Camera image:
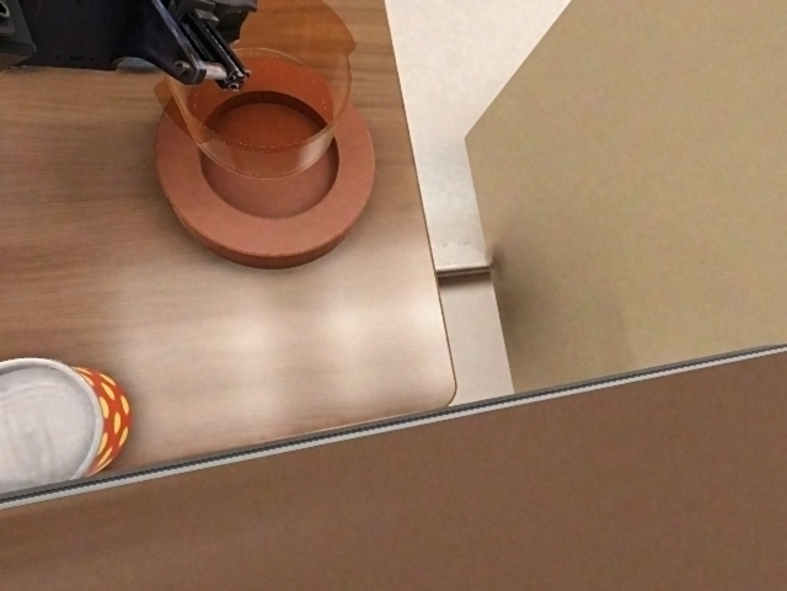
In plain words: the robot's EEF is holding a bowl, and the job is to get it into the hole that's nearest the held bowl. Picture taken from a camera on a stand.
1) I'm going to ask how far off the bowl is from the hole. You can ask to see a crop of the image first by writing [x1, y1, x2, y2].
[130, 10, 420, 300]
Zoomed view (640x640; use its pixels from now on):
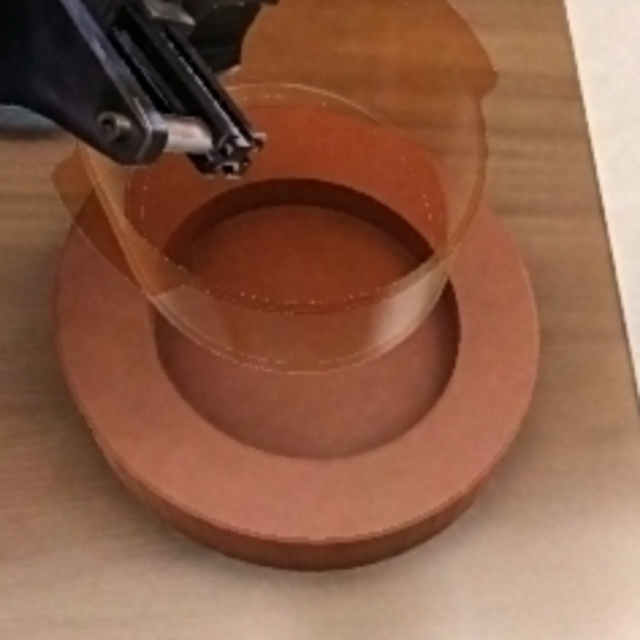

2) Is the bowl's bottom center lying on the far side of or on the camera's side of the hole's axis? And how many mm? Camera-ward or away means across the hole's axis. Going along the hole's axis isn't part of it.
far side, 6.4 mm
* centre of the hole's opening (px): [309, 315]
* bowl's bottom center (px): [292, 224]
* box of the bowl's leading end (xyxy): [119, 79, 451, 375]
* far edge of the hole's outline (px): [308, 178]
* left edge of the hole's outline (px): [147, 305]
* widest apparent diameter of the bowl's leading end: 338 px
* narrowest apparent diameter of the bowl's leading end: 290 px
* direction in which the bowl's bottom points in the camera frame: [-0.25, 0.16, 0.96]
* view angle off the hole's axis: 27 degrees
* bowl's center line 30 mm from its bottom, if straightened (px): [290, 148]
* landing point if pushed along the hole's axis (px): [293, 293]
